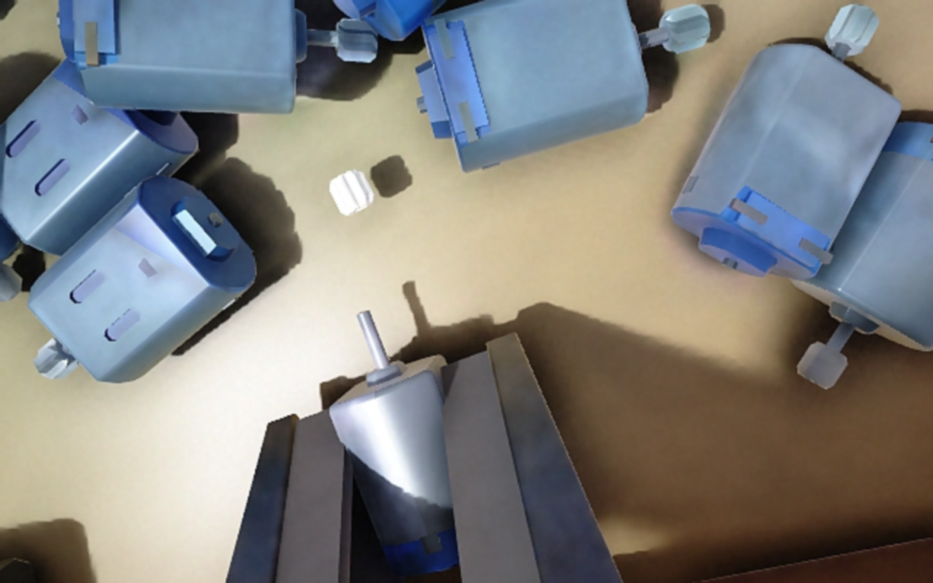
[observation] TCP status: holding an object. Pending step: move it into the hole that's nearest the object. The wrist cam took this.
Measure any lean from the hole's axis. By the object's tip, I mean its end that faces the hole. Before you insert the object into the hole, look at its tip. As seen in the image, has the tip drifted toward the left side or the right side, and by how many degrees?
The right side, 6 degrees

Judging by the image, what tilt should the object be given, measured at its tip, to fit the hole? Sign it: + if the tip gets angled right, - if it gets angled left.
-6°

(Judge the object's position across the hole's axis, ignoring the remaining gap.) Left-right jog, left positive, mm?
-6.2 mm
